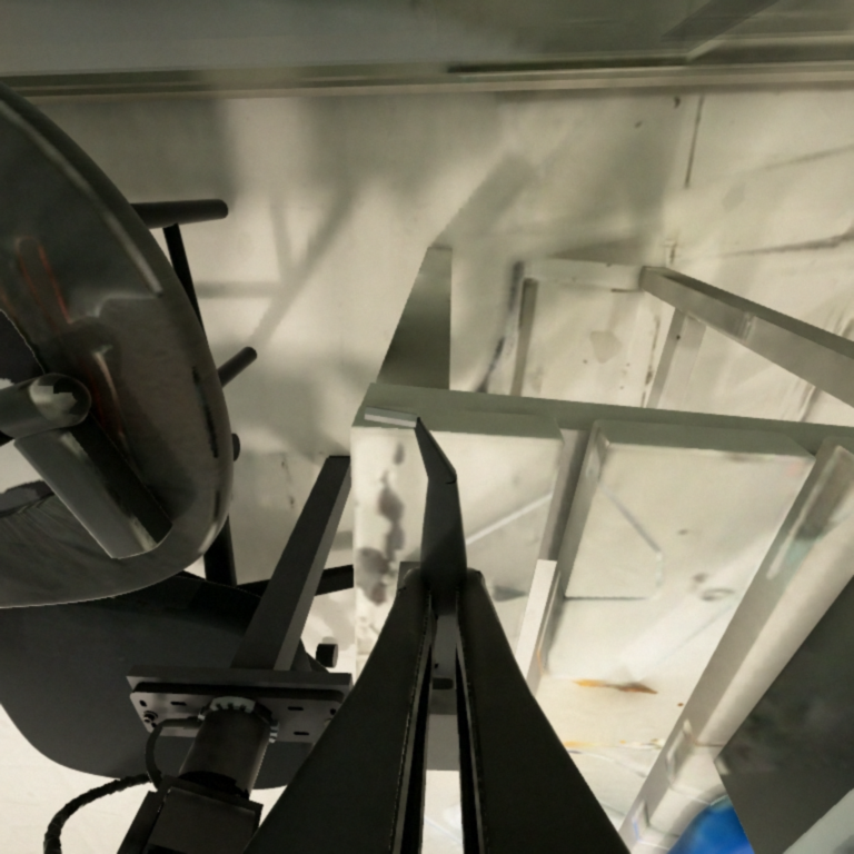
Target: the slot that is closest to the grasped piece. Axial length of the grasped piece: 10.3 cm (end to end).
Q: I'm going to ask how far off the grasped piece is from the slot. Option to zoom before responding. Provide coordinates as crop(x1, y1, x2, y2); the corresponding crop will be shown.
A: crop(360, 560, 530, 730)
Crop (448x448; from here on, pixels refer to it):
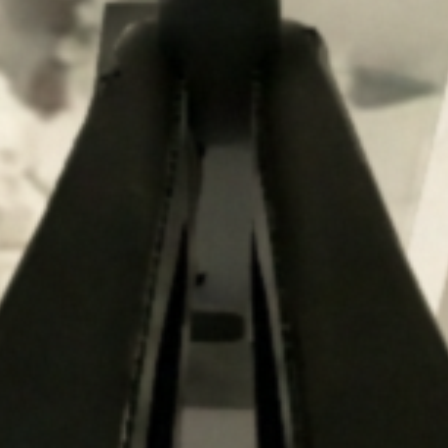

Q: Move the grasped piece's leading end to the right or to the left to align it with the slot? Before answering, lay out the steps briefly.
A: Leading end at (222,294), slot at (201,326)
Gap along the axis ≈ 2.8 mm
Pushed straight in, it lands at (222,310)
Its miss has a component of 21.7 px to the right
Scale that way ≈ 9.05 px/mm
Offset = 21.7 / 9.05 = 2.4 mm
Final answer: left

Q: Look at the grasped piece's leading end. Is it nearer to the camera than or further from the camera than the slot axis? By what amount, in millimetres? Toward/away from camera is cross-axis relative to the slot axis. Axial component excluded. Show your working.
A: Leading end at (222,294), slot at (201,326)
Gap along the axis ≈ 2.8 mm
Pushed straight in, it lands at (222,310)
Its miss has a component of 15.6 px further from the camera
Scale that way ≈ 8.72 px/mm
Offset = 15.6 / 8.72 = 1.8 mm
Final answer: 1.8 mm further

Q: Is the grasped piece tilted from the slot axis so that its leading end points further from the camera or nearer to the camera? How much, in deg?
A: 17° further

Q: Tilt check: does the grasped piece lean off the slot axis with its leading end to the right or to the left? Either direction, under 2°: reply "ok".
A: ok
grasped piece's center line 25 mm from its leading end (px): (220,205)
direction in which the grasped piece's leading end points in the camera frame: [0.04, 0.71, 0.70]
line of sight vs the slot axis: 33°
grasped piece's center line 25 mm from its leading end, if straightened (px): (221,135)
